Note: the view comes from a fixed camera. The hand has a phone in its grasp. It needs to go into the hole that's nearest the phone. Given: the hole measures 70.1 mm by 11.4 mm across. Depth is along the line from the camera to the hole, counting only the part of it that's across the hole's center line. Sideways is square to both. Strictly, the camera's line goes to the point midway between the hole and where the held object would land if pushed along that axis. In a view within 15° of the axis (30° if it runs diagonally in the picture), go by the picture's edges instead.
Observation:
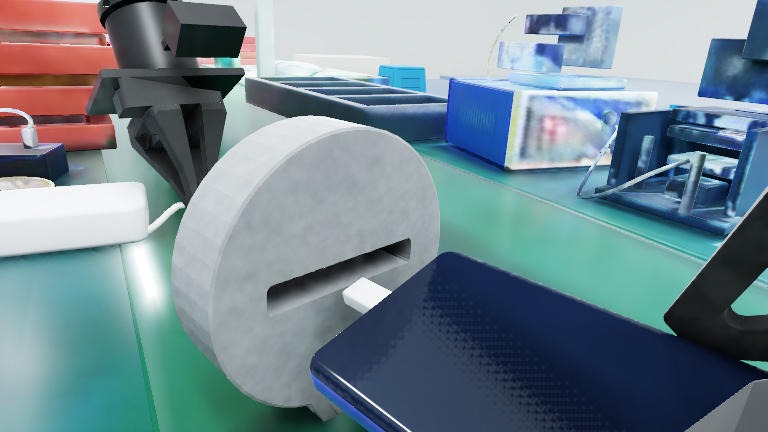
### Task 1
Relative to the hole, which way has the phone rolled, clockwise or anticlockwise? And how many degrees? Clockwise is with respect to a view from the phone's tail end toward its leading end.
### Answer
15° anticlockwise

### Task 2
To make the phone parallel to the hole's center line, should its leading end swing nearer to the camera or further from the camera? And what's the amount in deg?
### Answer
0°

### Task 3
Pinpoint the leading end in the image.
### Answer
(353, 289)

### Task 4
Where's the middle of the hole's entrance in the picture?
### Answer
(347, 272)

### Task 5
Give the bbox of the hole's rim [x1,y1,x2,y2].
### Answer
[266, 236, 411, 318]

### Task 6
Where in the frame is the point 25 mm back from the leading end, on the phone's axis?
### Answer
(402, 316)

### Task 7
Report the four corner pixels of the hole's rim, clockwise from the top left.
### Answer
(266, 287), (411, 236), (409, 261), (267, 318)

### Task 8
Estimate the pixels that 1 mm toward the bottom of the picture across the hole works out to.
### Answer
2.7

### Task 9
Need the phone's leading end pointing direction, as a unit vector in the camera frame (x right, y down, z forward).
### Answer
[-0.71, -0.26, 0.66]

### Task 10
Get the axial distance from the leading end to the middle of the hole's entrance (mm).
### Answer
4.8

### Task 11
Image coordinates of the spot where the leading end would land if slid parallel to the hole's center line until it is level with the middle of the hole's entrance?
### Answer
(344, 284)

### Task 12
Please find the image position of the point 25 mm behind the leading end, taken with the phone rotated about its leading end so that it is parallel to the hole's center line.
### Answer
(401, 317)
